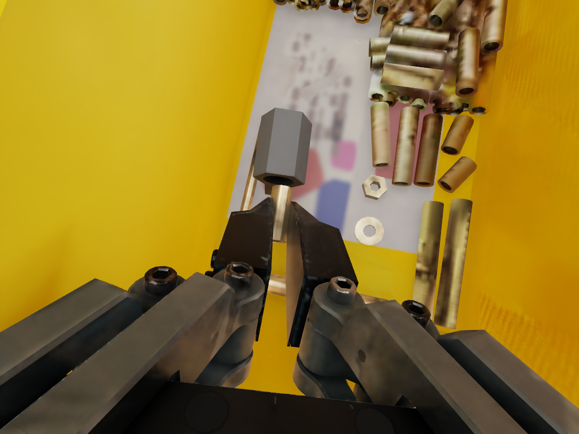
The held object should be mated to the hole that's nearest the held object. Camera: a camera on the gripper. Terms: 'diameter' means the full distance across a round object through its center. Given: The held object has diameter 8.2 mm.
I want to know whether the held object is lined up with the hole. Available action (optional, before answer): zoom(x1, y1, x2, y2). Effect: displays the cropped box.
zoom(240, 120, 360, 240)
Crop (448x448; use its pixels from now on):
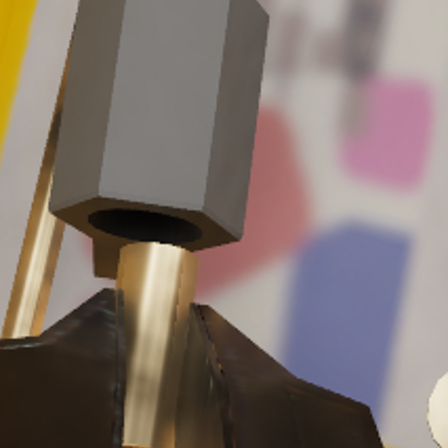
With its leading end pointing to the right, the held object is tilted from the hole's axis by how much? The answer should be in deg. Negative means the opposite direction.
0
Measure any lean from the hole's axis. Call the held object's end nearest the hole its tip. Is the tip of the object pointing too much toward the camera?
No
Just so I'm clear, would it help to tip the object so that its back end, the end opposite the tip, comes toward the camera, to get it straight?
No
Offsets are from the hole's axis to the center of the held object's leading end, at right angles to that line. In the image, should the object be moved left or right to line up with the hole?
Left
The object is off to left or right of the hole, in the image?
Right
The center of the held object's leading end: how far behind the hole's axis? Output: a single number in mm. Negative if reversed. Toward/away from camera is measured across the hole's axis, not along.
-0.2
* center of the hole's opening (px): [145, 227]
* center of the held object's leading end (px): [159, 256]
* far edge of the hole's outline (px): [143, 241]
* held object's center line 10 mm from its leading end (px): [147, 348]
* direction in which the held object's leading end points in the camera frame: [0.12, -0.97, 0.23]
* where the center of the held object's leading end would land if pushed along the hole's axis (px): [163, 229]
